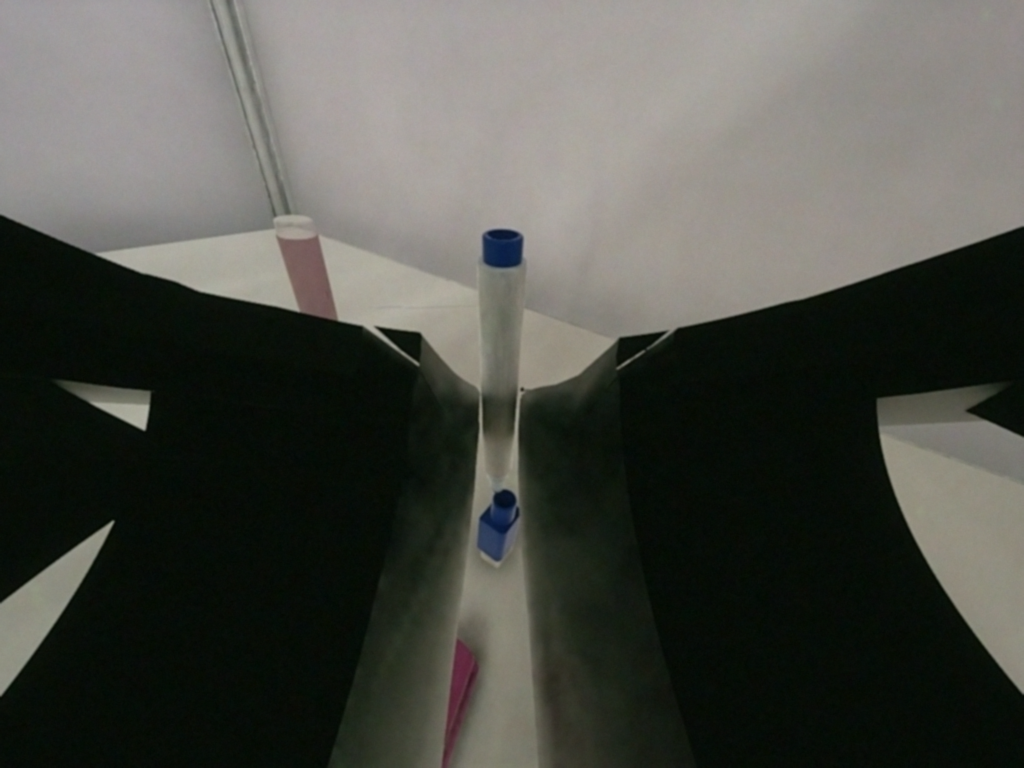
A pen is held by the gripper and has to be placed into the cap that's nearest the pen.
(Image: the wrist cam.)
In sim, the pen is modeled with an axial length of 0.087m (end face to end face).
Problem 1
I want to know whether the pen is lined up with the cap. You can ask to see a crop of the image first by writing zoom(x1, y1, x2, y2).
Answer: zoom(440, 410, 540, 510)
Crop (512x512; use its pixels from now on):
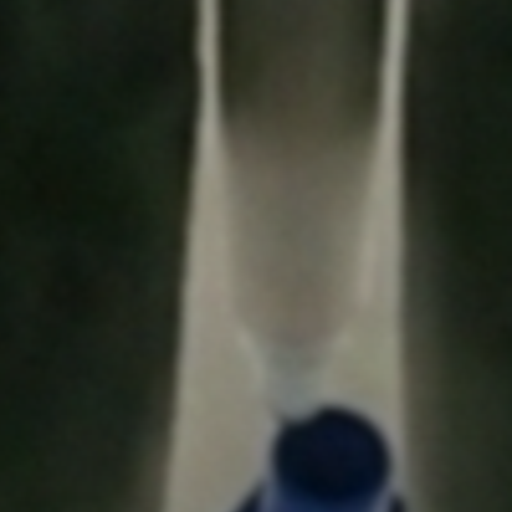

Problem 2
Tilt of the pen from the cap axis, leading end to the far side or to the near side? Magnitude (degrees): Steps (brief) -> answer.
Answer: If it were straight, the pen would be seen about 34° from end-on
It's seen about 30° from end-on
Its rear end leans 34 - 30 = 4° to the near side, so its leading end points to the far side
Final answer: far side, 4°

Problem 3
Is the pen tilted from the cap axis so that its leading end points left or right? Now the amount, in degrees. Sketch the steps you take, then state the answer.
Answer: Leading end at (292, 414)
30 mm back along its center line: (298, 139)
If it were straight, that would be at (332, 110)
The difference has a component of 28.8 px left
At about 17.3 px/mm, that's 28.8 / 17.3 = 1.7 mm
Its rear end leans asin(1.7 / 30) = 3° that way, so its leading end points right
Final answer: right, 3°

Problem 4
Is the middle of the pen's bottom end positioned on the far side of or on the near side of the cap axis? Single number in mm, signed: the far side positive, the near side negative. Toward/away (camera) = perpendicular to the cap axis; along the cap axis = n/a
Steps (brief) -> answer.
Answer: Leading end at (292, 414), cap at (331, 456)
Gap along the axis ≈ 5.2 mm
Pushed straight in, it lands at (286, 457)
Its miss has a component of 7.8 px to the near side
Scale that way ≈ 12.46 px/mm
Offset = 7.8 / 12.46 = 0.6 mm
Final answer: -0.6
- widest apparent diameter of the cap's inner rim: 104 px
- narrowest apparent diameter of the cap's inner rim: 91 px
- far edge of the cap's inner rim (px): (337, 411)
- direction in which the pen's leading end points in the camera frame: [-0.04, 0.74, 0.67]
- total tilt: 6°
